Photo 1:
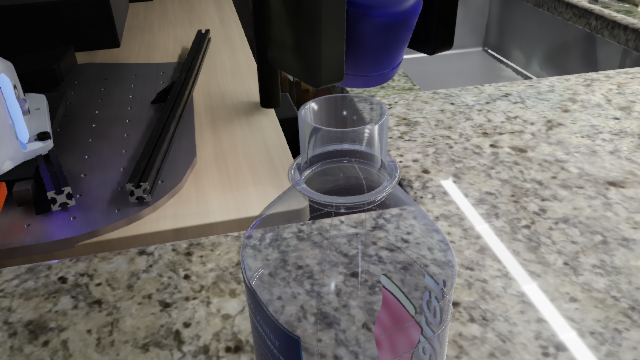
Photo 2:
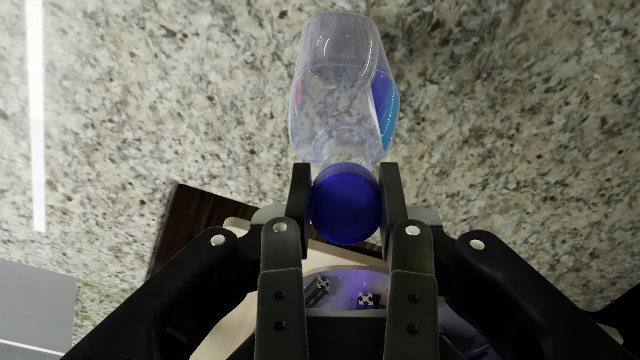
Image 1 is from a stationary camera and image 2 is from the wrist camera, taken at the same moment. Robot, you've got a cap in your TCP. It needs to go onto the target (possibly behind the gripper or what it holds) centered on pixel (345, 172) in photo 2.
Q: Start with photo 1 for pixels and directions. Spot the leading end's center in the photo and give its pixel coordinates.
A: [343, 49]
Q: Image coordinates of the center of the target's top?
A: [343, 111]
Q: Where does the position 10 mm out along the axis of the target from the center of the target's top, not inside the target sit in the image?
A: [342, 77]
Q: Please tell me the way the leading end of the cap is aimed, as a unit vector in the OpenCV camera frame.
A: [-0.21, 0.63, 0.74]
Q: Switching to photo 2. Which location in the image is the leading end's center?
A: [345, 195]
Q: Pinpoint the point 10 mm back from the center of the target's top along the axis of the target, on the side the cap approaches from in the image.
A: [345, 185]
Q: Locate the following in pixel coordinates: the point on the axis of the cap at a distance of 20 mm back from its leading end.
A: [346, 210]
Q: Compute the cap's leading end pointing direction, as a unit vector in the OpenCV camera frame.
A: [0.05, -0.24, 0.97]
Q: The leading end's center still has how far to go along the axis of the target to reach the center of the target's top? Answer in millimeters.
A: 17 mm
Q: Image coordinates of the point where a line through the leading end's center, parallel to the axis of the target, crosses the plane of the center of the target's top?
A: [344, 172]
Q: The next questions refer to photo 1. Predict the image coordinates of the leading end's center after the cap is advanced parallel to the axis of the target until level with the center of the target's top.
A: [343, 110]
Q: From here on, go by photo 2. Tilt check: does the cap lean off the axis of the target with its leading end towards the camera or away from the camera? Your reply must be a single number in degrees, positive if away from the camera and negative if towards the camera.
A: 23
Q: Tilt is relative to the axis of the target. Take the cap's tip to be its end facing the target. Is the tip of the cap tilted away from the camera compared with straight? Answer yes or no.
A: yes
